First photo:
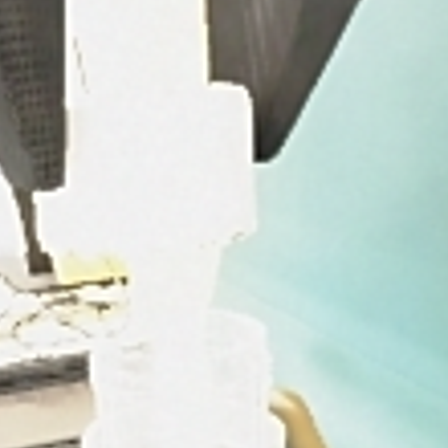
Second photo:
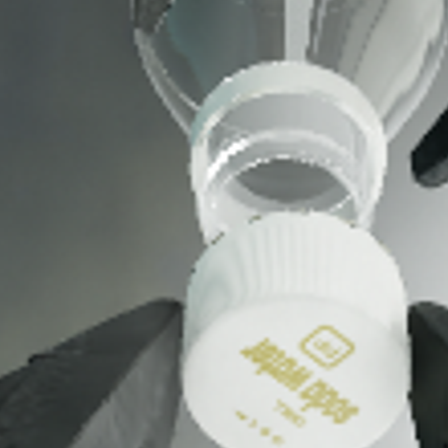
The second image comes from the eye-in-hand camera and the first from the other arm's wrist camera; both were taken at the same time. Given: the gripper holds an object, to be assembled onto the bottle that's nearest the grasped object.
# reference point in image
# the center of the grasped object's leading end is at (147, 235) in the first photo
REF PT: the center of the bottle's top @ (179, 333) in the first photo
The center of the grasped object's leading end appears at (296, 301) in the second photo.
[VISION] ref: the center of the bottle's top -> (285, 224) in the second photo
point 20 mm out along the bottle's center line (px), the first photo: (172, 189)
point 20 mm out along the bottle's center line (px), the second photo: (282, 302)
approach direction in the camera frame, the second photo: [-0.04, -0.53, 0.85]
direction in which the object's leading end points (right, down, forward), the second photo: [-0.05, -0.55, 0.83]
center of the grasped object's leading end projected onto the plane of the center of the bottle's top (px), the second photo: (297, 248)
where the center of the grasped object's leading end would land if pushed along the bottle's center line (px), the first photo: (153, 329)

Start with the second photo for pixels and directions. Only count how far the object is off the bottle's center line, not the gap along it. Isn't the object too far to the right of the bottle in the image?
Yes

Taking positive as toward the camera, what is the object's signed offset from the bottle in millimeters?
-4.2 mm

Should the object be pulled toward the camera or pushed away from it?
pulled

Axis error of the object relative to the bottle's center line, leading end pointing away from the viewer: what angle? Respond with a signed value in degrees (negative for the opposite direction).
-1.4

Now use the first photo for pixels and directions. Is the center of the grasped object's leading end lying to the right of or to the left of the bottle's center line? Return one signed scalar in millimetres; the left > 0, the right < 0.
3.7
